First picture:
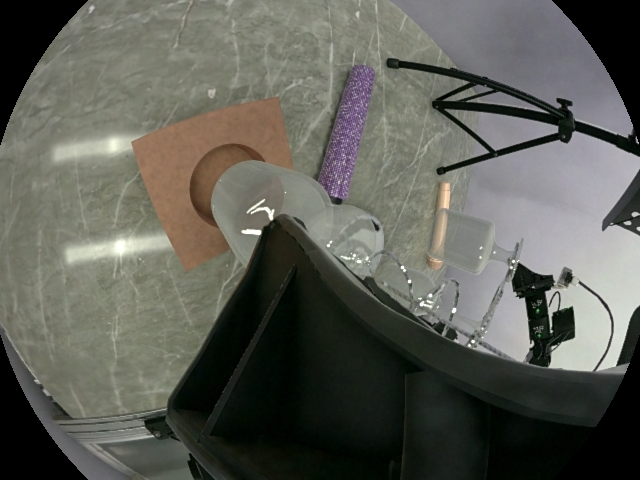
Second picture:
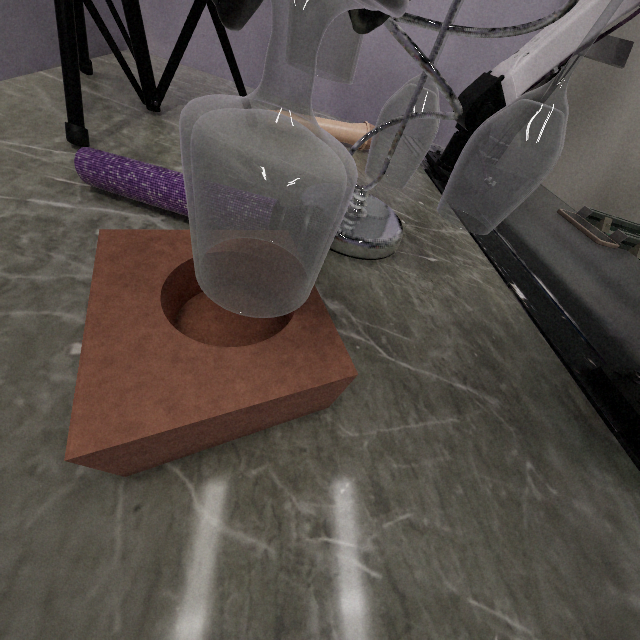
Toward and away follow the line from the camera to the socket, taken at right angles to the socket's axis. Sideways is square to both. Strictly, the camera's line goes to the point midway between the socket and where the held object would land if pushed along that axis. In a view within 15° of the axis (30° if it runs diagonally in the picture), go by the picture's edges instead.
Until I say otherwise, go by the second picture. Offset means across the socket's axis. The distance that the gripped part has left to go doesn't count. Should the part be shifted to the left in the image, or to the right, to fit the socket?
It should be shifted to the left.
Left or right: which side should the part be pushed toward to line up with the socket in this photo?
left
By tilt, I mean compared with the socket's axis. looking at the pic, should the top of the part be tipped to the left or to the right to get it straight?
left
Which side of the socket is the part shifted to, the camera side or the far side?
The far side, 13.6 mm.
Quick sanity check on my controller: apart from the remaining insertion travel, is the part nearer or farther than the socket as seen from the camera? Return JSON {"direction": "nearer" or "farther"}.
{"direction": "farther"}
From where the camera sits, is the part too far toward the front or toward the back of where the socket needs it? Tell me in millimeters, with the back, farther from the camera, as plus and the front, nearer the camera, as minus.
+13.6 mm
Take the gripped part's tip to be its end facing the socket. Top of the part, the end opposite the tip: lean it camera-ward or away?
Away
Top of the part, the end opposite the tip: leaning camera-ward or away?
Camera-ward
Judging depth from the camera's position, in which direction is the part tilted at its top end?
Toward the camera's position
